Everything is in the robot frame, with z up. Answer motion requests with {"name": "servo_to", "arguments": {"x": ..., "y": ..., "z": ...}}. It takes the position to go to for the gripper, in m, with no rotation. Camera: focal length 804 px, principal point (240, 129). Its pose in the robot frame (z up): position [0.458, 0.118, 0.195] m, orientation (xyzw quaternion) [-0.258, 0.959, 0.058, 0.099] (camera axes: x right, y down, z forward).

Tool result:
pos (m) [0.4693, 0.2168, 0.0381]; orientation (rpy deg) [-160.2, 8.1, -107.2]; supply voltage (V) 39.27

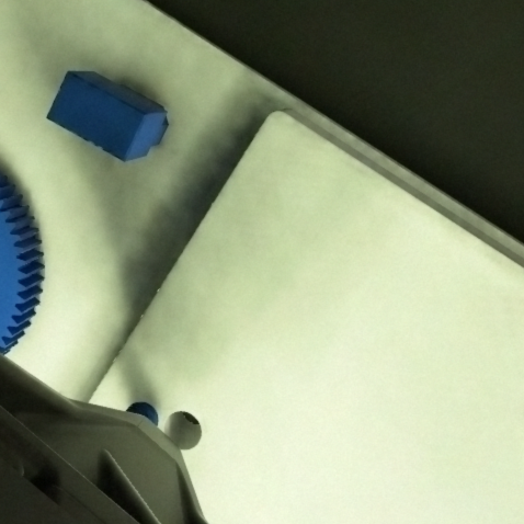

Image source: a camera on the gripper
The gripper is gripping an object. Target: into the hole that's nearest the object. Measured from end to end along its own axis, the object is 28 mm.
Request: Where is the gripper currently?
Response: [0.4693, 0.2168, 0.0381]
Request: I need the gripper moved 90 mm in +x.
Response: {"name": "servo_to", "arguments": {"x": 0.5593, "y": 0.2168, "z": 0.0381}}
